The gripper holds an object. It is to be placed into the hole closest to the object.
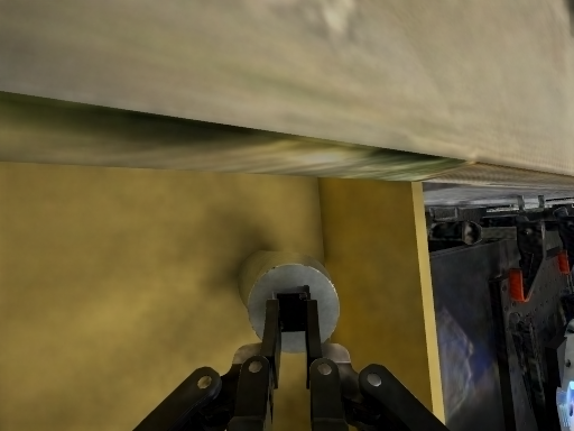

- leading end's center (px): (291, 309)
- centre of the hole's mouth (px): (293, 309)
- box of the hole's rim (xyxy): [270, 284, 315, 333]
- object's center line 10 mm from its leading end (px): (291, 318)
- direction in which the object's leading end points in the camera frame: [0.01, -0.14, 0.99]
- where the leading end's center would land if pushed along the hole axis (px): (291, 306)
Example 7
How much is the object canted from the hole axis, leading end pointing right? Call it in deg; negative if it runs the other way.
-2
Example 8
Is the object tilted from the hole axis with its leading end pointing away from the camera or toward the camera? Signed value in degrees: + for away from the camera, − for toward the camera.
-4
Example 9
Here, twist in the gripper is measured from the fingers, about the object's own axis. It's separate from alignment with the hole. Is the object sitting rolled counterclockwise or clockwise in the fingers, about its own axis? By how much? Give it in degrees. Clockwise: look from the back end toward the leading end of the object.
clockwise, 1 deg
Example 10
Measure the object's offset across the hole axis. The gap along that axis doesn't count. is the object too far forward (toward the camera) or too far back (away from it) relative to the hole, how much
too far forward, 1.5 mm
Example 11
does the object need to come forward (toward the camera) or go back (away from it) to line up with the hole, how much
back, 1.5 mm
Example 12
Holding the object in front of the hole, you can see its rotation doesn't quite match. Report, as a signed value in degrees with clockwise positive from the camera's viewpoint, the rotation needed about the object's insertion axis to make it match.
-9 degrees
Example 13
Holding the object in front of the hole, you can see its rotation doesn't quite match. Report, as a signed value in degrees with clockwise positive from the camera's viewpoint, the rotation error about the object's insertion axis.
+9 degrees
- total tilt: 4 deg
